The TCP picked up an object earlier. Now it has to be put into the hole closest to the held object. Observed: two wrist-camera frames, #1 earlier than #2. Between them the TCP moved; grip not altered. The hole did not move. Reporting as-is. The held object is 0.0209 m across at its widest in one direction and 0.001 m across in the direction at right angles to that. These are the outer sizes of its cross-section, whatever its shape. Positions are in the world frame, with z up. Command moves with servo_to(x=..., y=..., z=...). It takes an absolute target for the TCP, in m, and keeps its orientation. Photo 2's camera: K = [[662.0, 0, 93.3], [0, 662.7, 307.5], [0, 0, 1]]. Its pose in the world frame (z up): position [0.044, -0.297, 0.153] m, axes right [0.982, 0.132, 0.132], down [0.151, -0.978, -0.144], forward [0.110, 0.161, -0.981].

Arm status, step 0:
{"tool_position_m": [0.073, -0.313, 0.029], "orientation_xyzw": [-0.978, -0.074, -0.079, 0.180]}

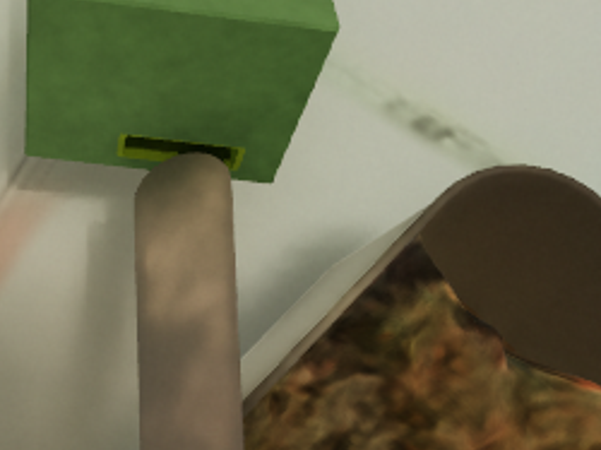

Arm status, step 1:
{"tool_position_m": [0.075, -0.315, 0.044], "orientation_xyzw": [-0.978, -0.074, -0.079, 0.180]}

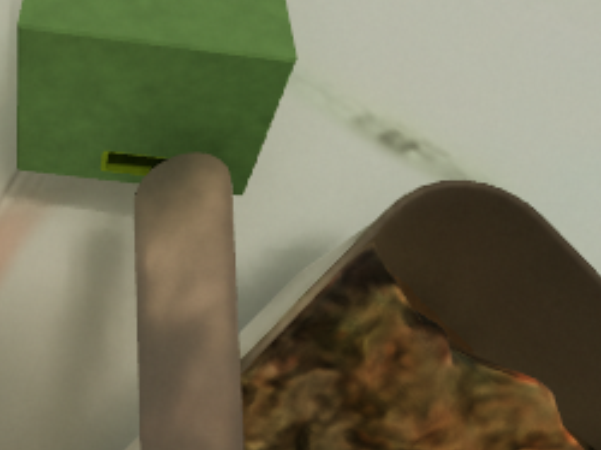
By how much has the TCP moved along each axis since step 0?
[0.002, -0.002, 0.015]
